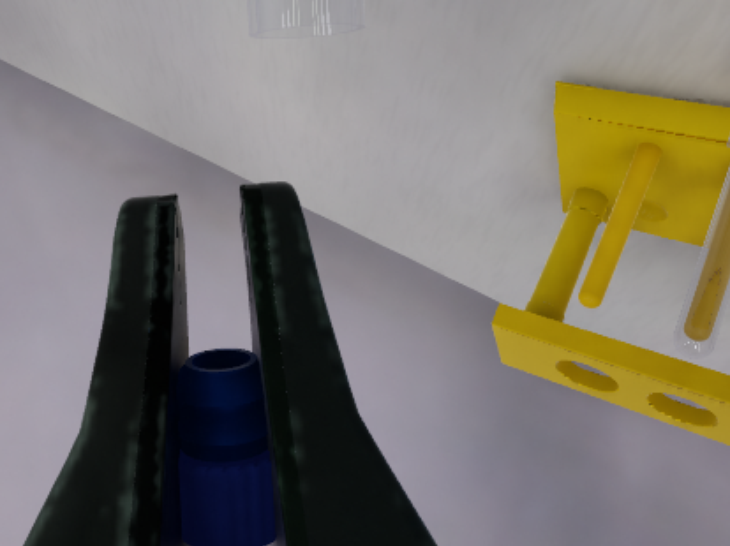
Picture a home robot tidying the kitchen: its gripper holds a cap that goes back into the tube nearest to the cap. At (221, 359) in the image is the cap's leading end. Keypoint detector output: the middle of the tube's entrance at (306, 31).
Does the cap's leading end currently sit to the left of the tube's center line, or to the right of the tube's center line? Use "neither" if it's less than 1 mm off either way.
Left

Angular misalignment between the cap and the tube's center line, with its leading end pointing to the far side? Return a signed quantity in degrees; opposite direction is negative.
-0.9

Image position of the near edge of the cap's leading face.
(218, 376)

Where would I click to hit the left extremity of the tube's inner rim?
(256, 34)

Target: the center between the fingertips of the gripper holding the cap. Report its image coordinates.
(220, 258)

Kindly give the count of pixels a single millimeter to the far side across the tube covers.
1.2

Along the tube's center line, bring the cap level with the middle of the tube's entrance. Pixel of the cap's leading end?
(198, 37)

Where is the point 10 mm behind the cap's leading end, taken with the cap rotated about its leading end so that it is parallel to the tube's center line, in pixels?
(227, 451)

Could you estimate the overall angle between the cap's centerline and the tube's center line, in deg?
0.9
